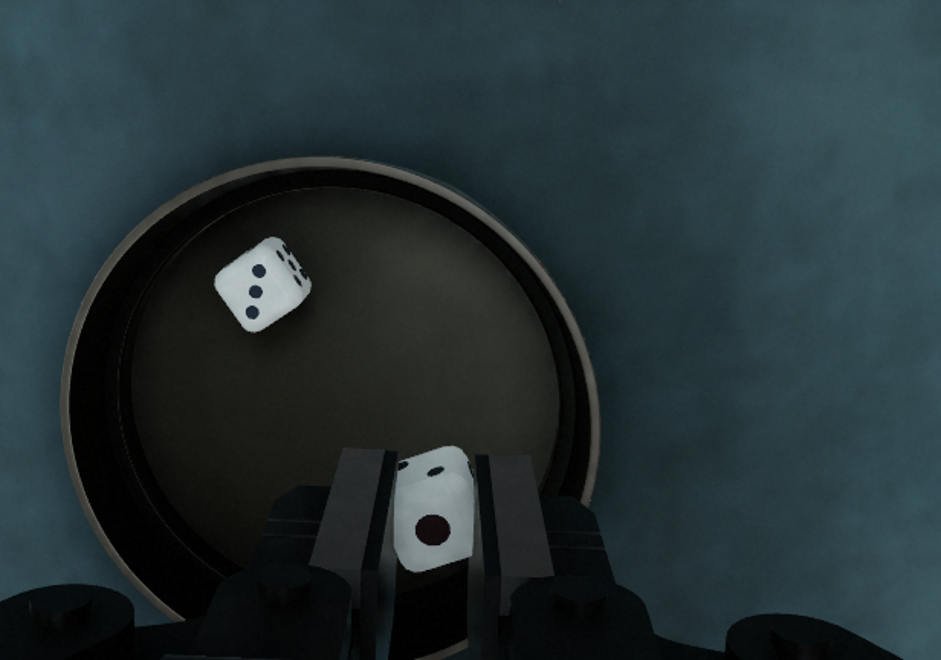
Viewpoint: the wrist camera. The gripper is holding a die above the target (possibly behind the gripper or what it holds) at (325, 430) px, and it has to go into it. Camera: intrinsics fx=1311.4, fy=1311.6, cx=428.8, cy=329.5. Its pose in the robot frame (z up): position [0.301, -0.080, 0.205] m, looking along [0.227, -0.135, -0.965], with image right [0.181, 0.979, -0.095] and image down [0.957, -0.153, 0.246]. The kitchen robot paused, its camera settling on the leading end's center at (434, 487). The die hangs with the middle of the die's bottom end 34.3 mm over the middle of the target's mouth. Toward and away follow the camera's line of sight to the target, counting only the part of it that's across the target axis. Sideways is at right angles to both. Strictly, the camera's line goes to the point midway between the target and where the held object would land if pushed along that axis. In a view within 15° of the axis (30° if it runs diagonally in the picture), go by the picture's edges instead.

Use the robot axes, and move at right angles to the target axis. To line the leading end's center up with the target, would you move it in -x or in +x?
+x
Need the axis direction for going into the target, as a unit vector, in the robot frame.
[0.00, 0.00, -1.00]
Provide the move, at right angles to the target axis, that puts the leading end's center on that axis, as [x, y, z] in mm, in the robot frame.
[1.1, -20.3, 0.0]
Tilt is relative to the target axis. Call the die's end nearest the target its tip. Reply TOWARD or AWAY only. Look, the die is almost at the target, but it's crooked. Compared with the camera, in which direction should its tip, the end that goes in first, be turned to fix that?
AWAY
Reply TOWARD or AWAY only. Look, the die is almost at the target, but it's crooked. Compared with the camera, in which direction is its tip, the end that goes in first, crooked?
TOWARD
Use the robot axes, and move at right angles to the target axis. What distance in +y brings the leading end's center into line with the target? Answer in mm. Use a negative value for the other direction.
-20.3
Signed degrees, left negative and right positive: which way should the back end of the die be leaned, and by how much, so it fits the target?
-6°
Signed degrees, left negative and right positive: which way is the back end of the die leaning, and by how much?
+6°
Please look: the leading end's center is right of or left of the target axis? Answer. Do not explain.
Right
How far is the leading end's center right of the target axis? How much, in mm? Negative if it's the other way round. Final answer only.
+16.7
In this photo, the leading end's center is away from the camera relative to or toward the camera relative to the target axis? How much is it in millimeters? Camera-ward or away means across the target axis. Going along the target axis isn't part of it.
Toward, 11.6 mm
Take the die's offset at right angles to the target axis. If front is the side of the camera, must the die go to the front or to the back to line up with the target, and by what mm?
To the back, 11.6 mm.
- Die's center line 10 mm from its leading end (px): (432, 525)
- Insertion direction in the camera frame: [0.09, -0.25, 0.96]
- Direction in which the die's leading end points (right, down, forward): [0.02, -0.34, 0.94]
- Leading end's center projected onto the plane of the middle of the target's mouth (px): (455, 403)
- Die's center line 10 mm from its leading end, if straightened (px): (427, 518)
